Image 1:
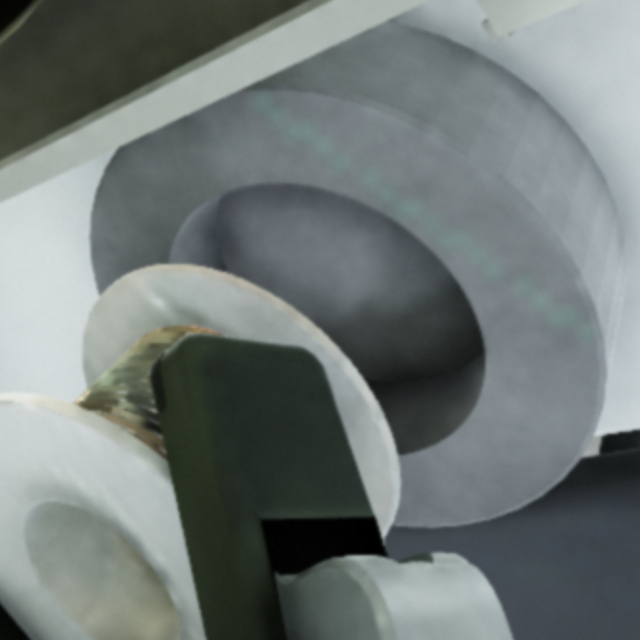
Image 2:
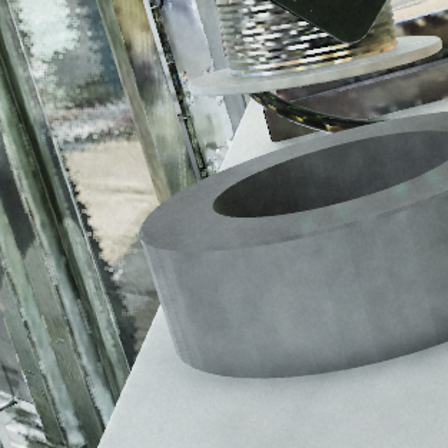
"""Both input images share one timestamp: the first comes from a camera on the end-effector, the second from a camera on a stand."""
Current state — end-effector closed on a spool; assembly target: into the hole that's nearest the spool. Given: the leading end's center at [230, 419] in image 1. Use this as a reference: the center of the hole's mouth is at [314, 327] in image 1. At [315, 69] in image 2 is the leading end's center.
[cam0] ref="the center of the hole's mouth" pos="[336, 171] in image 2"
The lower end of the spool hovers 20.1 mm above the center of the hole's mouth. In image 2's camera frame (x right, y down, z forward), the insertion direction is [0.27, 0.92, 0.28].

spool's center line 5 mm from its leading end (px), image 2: [310, 45]
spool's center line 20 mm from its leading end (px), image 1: [150, 516]
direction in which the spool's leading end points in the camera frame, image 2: [0.18, 0.95, 0.25]
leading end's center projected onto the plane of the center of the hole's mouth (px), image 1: [284, 332]

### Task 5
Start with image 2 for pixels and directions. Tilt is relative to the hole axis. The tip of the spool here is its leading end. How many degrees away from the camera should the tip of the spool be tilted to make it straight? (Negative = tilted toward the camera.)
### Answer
2.1°

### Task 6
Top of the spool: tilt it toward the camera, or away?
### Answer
Toward

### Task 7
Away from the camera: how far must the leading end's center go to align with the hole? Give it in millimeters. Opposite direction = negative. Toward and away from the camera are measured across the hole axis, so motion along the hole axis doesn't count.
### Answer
-6

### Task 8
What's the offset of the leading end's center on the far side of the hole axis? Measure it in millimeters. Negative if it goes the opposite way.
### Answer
6

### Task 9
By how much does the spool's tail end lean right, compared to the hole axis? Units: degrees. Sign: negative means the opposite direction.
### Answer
5.2
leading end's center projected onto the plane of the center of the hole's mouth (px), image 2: [340, 164]
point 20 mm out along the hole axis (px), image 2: [311, 75]
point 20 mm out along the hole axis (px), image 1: [262, 415]
